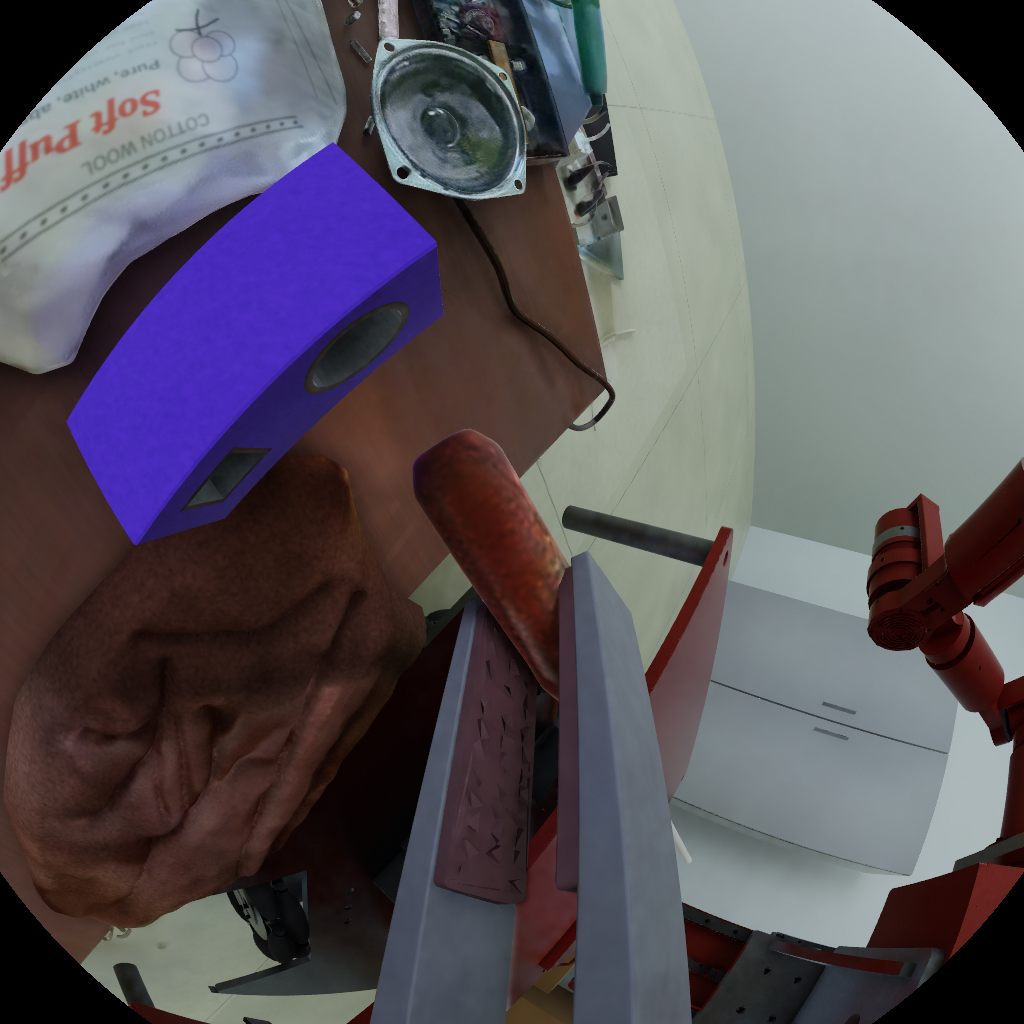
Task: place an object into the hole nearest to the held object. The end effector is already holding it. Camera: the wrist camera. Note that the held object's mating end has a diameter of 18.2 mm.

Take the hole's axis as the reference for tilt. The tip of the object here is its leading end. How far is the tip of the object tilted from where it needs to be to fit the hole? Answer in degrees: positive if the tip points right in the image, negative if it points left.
+9.5°
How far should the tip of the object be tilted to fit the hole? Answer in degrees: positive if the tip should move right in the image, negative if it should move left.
-9.5°
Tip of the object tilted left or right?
Right
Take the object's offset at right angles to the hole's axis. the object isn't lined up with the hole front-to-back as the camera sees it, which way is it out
forward, toward the camera
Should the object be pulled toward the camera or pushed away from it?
pushed
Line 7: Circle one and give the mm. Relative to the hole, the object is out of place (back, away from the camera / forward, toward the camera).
Forward, toward the camera, 1.6 mm
